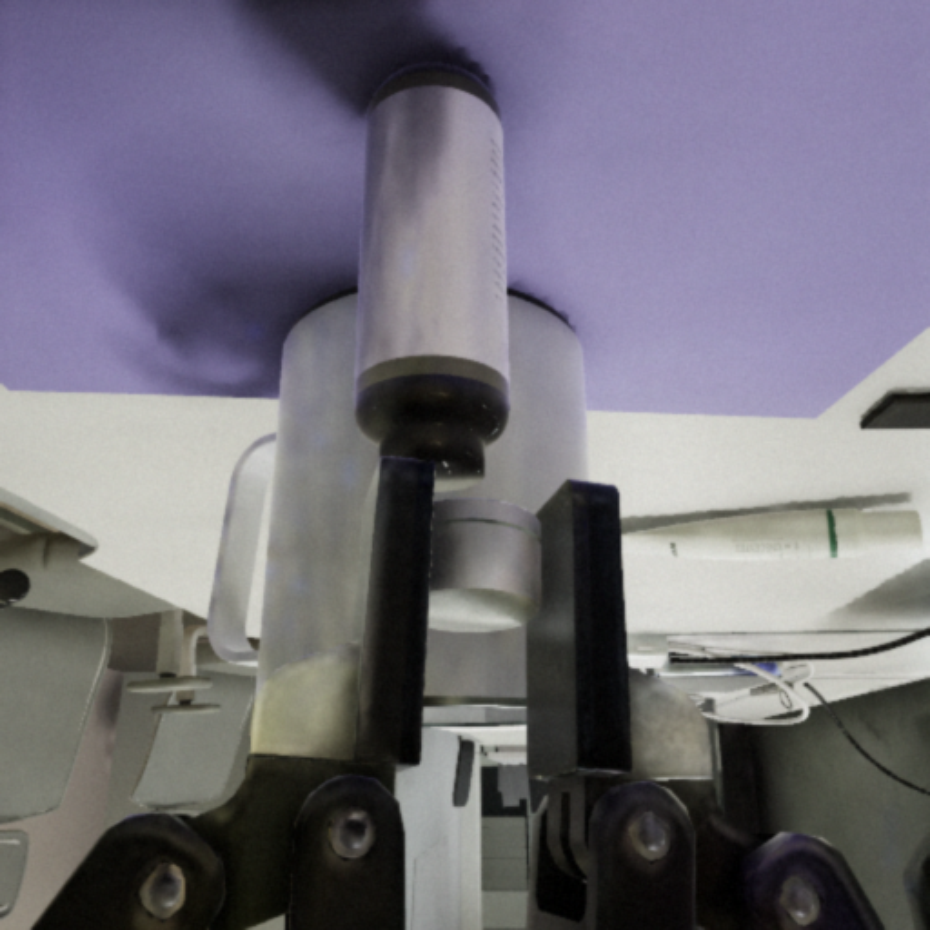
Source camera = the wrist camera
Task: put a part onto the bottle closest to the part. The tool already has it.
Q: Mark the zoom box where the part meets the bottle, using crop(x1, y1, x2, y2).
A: crop(360, 390, 680, 710)
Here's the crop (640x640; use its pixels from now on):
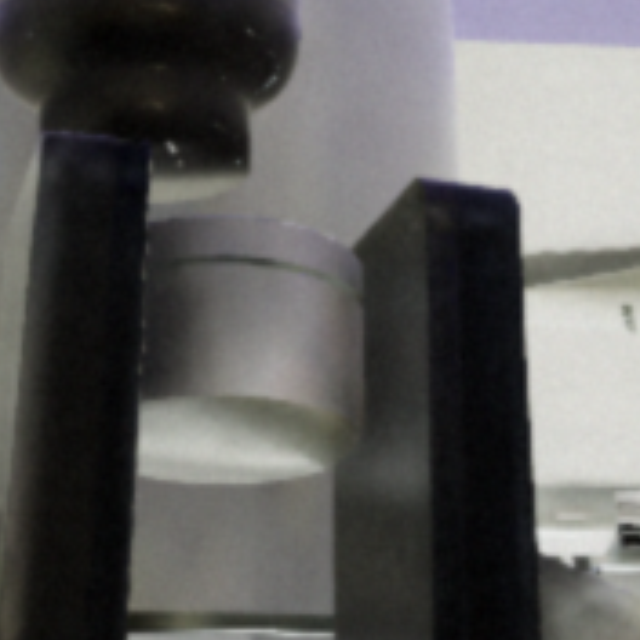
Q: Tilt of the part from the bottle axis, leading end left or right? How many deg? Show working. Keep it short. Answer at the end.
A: Leading end at (221, 273)
10 mm back along its center line: (220, 399)
If it were straight, that would be at (221, 404)
The difference has a component of 1.6 px left
At about 13.65 px/mm, that's 1.6 / 13.65 = 0.1 mm
Its rear end leans asin(0.1 / 10) = 1° that way, so its leading end points right
Final answer: right, 1°
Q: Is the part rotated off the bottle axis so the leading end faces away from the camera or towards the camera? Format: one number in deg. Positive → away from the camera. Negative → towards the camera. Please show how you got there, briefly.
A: Leading end at (221, 273)
10 mm back along its center line: (220, 399)
If it were straight, that would be at (221, 404)
The difference has a component of 3.5 px towards the camera
At about 2.79 px/mm, that's 3.5 / 2.79 = 1.3 mm
Its rear end leans asin(1.3 / 10) = 7° that way, so its leading end points away from the camera
Final answer: 7
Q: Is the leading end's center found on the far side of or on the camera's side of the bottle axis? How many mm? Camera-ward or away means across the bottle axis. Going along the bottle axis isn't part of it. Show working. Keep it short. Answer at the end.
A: Leading end at (221, 273), bottle at (143, 170)
Gap along the axis ≈ 7.1 mm
Pushed straight on, it lands at (220, 184)
Its miss has a component of 14.1 px away from the camera
Scale that way ≈ 4.31 px/mm
Offset = 14.1 / 4.31 = 3.3 mm
Final answer: far side, 3.3 mm
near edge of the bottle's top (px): (141, 132)
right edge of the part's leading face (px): (363, 275)
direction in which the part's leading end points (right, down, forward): [0.01, -0.89, 0.46]
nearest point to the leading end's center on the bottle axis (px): (142, 260)
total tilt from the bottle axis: 7°
